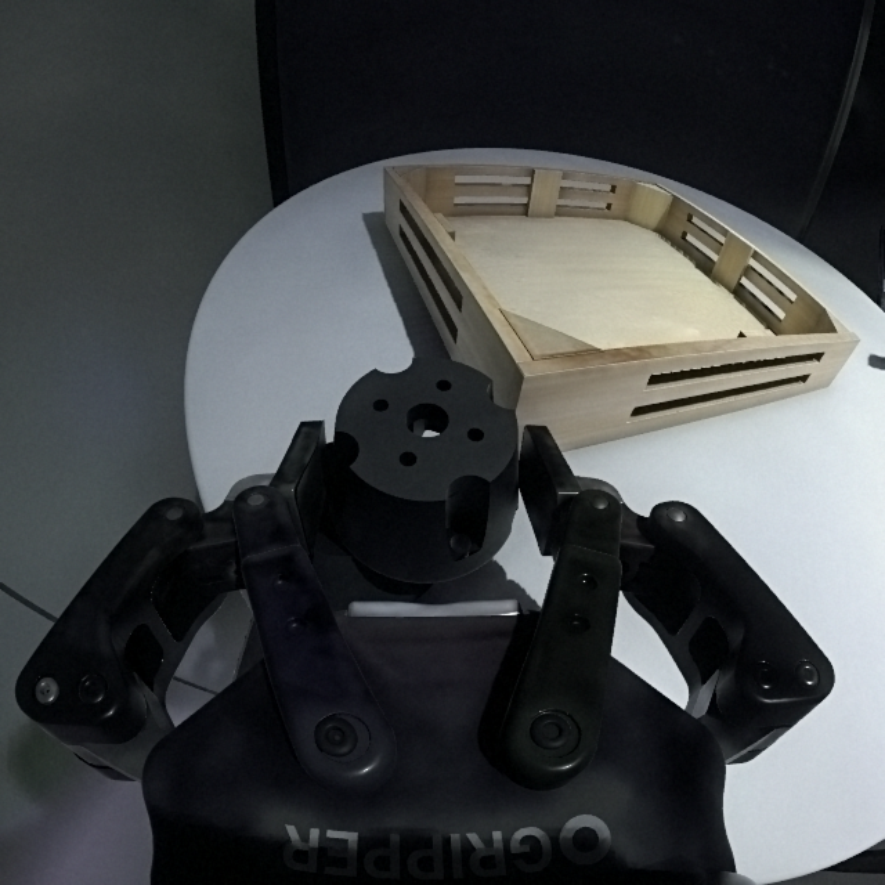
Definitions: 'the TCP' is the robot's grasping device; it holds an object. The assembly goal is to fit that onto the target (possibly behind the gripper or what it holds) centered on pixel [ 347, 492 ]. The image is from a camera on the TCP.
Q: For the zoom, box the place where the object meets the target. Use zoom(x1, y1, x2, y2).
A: zoom(180, 240, 620, 680)
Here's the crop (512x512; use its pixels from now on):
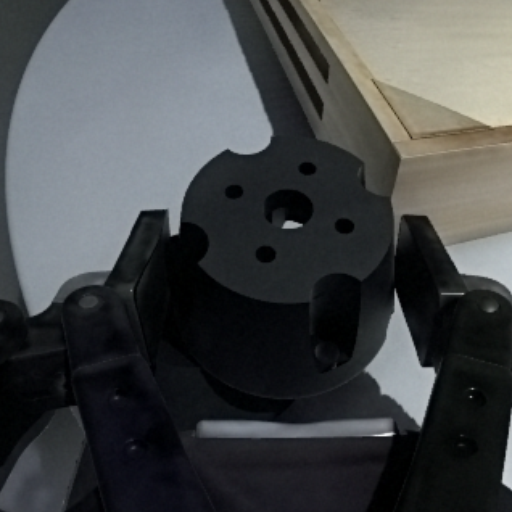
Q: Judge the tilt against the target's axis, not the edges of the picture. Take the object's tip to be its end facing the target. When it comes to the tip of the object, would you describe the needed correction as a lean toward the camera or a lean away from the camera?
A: Toward
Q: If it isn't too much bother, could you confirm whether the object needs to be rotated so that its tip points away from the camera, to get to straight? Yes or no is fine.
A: No
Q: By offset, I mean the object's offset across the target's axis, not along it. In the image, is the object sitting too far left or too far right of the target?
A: Right
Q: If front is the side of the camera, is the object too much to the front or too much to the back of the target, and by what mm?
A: Too much to the front, 4.7 mm.
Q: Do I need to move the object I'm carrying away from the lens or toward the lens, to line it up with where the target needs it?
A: I need to move it away from the lens.
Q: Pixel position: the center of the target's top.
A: (194, 293)
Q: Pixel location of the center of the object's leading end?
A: (284, 292)
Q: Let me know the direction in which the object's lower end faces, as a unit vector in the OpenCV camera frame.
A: [-0.06, 0.59, 0.81]
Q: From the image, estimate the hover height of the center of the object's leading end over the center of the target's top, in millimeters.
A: 3.0 mm
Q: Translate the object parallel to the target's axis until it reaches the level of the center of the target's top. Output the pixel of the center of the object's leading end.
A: (283, 298)
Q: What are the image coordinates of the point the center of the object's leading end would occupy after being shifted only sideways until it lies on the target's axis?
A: (193, 287)
